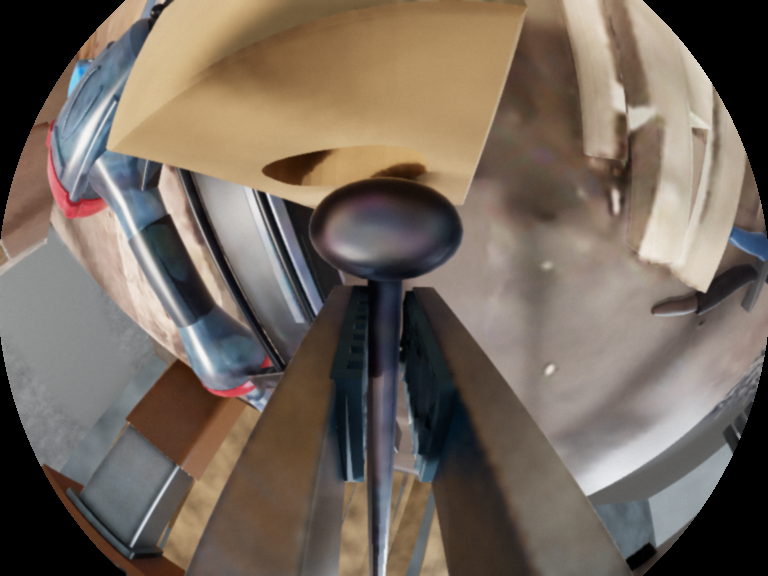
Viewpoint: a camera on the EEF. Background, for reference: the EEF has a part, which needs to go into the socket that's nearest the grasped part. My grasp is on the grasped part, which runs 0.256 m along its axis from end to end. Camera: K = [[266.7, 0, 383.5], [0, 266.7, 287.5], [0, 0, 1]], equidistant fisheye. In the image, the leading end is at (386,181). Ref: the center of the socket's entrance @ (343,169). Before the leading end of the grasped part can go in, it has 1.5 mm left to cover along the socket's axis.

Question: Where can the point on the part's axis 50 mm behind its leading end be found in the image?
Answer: (381,366)

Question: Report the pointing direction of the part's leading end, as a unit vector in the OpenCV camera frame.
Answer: [0.03, -0.99, -0.12]

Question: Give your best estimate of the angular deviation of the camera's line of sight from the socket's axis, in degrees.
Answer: 71 degrees

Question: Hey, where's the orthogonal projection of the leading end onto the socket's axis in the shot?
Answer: (342,175)

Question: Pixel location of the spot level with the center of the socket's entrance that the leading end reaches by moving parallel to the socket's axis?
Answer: (386,176)

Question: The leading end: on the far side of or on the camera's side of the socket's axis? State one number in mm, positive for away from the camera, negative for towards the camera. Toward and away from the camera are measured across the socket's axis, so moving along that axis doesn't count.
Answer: 5

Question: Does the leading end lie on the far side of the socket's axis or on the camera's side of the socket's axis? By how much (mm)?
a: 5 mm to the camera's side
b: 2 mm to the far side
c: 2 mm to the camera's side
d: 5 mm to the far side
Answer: d

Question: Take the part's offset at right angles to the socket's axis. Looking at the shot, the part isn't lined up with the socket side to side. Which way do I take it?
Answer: Left
